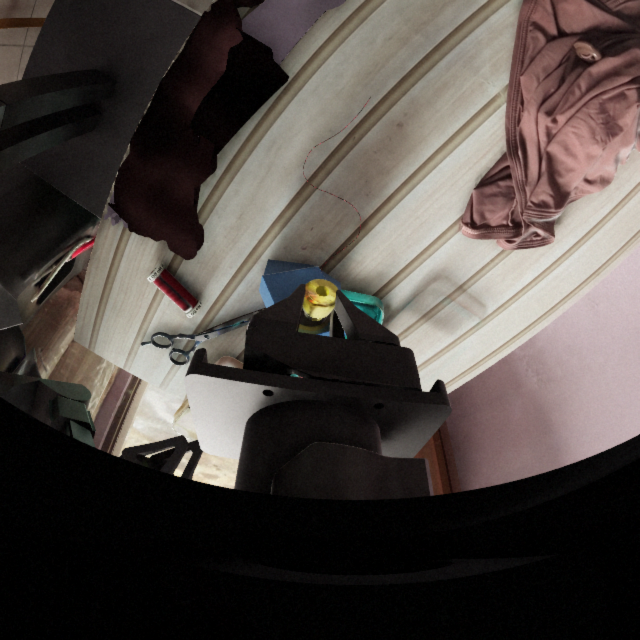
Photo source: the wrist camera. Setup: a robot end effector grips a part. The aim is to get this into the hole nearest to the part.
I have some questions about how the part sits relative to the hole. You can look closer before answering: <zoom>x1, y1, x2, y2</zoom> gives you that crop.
<zoom>270, 270, 370, 370</zoom>
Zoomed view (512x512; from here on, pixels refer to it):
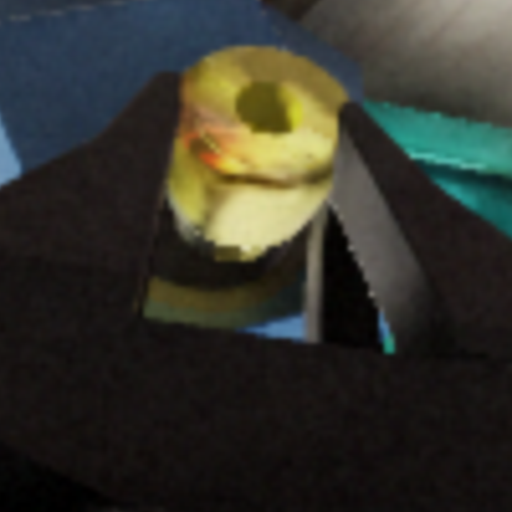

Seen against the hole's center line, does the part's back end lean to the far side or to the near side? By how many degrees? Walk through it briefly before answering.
If it were straight, the part would be seen about 39° from end-on
It's seen about 39° from end-on
Its back end leans 39 - 39 = 0°
Final answer: 0°

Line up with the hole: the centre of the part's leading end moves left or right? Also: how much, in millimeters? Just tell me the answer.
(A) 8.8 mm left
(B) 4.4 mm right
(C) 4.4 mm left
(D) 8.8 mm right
C

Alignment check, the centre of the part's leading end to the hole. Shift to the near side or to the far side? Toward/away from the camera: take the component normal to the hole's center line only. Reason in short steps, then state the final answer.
Leading end at [226, 220], hole at [196, 205]
Gap along the axis ≈ 3.9 mm
Pushed straight in, it lands at [219, 237]
Its miss has a component of 21.1 px to the near side
Scale that way ≈ 5.95 px/mm
Offset = 21.1 / 5.95 = 3.5 mm
Final answer: Far side

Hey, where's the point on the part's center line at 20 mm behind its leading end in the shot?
[264, 123]

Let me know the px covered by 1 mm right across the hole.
7.5

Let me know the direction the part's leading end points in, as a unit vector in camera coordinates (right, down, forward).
[-0.24, 0.57, 0.79]

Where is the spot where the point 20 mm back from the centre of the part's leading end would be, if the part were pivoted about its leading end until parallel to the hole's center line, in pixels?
[268, 125]
